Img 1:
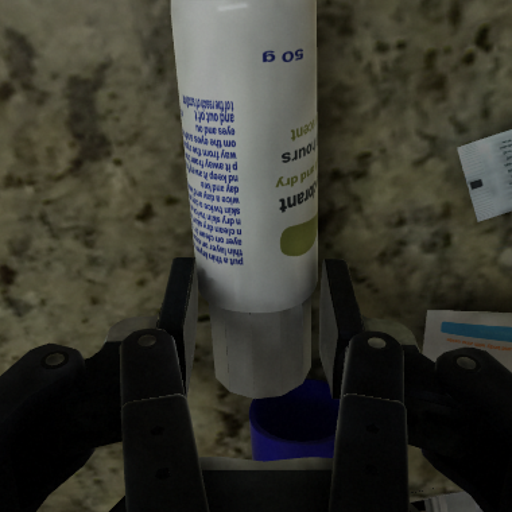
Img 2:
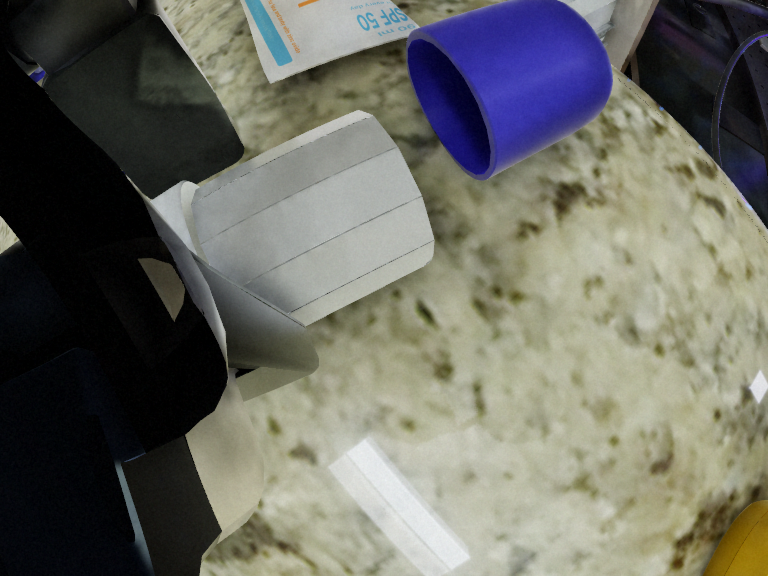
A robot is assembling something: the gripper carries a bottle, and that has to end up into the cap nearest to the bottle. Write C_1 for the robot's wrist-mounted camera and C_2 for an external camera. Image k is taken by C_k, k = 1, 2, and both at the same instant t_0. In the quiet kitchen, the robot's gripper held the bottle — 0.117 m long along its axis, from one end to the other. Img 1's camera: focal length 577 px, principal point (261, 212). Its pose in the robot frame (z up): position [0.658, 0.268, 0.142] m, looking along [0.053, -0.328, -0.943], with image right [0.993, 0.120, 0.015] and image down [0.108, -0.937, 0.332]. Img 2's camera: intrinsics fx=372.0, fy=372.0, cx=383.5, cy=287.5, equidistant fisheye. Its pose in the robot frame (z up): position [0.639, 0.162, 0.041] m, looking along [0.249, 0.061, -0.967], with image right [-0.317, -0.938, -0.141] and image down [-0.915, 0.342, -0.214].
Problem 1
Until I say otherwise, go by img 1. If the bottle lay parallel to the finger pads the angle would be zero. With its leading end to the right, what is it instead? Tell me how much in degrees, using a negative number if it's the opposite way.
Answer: 4
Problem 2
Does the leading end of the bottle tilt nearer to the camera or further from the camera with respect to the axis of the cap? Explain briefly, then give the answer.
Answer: If it were straight, the bottle would be seen about 57° from end-on
It's seen about 49° from end-on
Its back end leans 57 - 49 = 8° nearer to the camera, so its leading end points further from the camera
Answer: Further
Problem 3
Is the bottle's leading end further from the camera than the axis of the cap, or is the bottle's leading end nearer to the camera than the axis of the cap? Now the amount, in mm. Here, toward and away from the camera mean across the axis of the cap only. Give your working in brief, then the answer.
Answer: Img 1: leading end at (262, 363), cap at (301, 408)
Img 2: leading end at (392, 187), cap at (446, 108)
Let g be the gap along the axis, d the offset away from img 1's camera, and s the offset to the right in img 1
s ≈ -13.1 mm
In img 1 it looks 14.1 mm out along the axis: 0.79 g + 0.61 d + 0.02 s = 14.1
In img 2 it looks 9.3 mm across the axis (down is positive): 0.55 d - 0.84 s = 9.3
Solving: g = 20.6 mm, d = -3.1 mm
Answer: Nearer, 3.1 mm
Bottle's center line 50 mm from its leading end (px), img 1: (255, 231)
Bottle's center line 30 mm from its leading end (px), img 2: (251, 257)
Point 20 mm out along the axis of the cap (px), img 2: (366, 146)
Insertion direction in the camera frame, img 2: [0.88, -0.48, -0.04]
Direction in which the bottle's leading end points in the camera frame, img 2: [0.89, -0.46, 0.09]
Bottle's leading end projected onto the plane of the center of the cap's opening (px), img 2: (480, 142)
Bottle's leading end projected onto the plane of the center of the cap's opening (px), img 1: (264, 414)
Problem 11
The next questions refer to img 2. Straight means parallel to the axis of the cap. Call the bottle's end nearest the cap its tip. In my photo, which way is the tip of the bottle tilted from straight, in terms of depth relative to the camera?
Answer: Away from the camera
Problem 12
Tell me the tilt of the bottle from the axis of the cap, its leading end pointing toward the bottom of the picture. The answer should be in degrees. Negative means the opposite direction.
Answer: 4
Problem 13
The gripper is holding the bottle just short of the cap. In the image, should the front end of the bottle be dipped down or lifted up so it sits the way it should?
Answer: up
